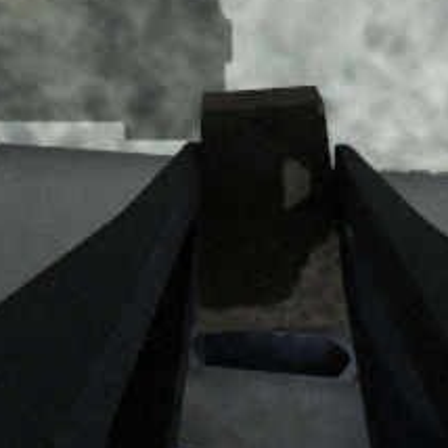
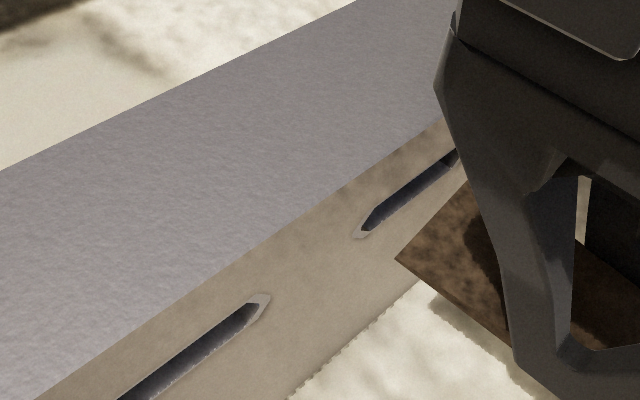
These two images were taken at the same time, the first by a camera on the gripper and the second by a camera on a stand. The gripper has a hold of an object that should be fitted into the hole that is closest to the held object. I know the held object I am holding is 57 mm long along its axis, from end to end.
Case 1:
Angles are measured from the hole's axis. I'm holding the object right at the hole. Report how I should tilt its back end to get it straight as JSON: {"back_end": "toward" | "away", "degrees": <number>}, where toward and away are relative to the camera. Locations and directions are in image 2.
{"back_end": "toward", "degrees": 11}
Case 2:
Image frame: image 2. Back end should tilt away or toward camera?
toward
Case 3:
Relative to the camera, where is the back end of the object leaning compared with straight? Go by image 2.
Away from the camera
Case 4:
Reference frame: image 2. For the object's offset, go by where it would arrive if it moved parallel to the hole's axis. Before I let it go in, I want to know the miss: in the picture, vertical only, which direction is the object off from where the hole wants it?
Down
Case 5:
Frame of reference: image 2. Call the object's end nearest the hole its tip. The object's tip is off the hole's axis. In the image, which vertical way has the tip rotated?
Up
